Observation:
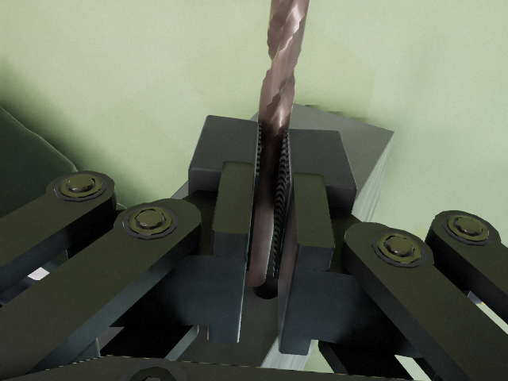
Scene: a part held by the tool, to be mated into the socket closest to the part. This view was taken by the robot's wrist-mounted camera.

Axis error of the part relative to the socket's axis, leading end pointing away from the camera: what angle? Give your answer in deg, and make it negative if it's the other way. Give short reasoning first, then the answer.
If it were straight, the part would be seen about 37° from end-on
It's seen about 45° from end-on
Its rear end leans 45 - 37 = 8° away from the camera, so its leading end points toward the camera
Answer: -8
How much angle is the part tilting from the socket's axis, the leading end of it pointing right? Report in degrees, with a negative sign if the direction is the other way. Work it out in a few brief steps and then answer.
Leading end at [252, 277]
50 mm back along its center line: [287, 22]
If it were straight, that would be at [251, 37]
The difference has a component of 36.8 px right
At about 7.46 px/mm, that's 36.8 / 7.46 = 4.9 mm
Its rear end leans asin(4.9 / 50) = 6° that way, so its leading end points left
Answer: -6
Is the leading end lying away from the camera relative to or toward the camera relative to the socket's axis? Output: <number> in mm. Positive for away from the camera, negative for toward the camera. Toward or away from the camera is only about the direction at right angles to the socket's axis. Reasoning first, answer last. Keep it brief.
Leading end at [252, 277], socket at [267, 286]
Gap along the axis ≈ 1.8 mm
Pushed straight in, it lands at [252, 282]
Its miss has a component of 3.8 px away from the camera
Scale that way ≈ 4.06 px/mm
Offset = 3.8 / 4.06 = 0.9 mm
Answer: 0.9
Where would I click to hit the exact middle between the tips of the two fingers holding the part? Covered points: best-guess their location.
[268, 147]
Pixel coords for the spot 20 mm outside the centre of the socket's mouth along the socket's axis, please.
[269, 217]
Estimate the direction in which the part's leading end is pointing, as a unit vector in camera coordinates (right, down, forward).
[-0.10, 0.82, 0.56]
